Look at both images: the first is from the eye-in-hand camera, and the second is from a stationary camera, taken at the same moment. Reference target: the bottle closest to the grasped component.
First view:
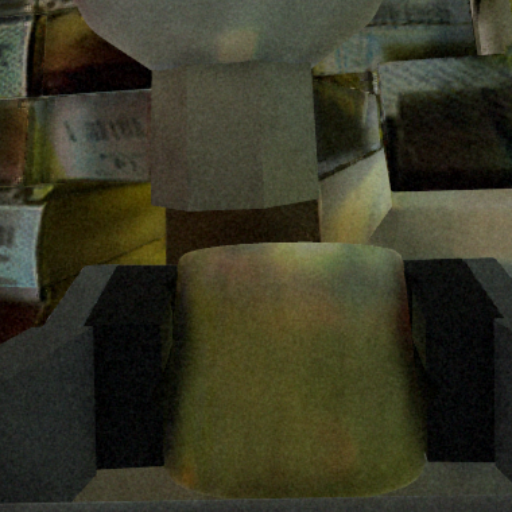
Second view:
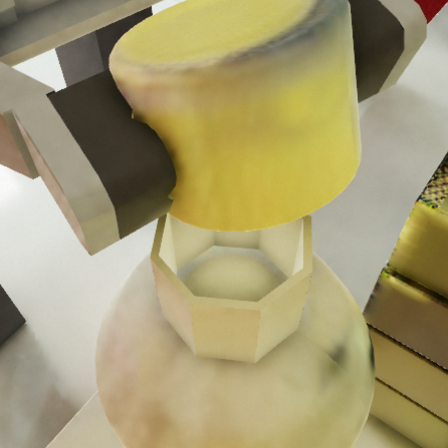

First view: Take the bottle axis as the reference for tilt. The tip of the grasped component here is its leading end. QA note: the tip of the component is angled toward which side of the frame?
Right

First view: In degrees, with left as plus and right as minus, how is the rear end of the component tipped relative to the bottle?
+2°

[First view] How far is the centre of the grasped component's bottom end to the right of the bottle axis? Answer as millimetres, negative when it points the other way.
7.7

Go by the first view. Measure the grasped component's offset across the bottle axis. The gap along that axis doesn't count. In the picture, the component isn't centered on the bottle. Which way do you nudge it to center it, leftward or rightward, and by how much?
Leftward, 7.7 mm

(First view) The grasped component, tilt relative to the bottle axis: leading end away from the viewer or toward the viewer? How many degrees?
18° away

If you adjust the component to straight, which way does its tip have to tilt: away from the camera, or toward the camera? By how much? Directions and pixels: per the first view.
Toward the camera, 18 degrees

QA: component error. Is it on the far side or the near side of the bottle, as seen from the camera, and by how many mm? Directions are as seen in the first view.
Near side, 4.9 mm

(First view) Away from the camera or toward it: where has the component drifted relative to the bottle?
Toward it
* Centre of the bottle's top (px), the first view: [239, 197]
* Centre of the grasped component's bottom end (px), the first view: [289, 254]
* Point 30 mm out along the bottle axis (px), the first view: [245, 406]
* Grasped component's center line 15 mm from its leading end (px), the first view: [292, 374]
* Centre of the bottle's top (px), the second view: [231, 236]
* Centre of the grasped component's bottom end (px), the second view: [253, 167]
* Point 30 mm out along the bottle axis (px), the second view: [233, 96]
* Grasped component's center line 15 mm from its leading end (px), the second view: [236, 85]
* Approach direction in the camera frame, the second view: [0.08, 0.62, 0.78]
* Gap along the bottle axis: 8.1 mm
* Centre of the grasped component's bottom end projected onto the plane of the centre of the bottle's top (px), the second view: [251, 198]
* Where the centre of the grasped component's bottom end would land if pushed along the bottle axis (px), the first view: [286, 198]

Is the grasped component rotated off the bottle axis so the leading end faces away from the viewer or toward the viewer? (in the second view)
Toward
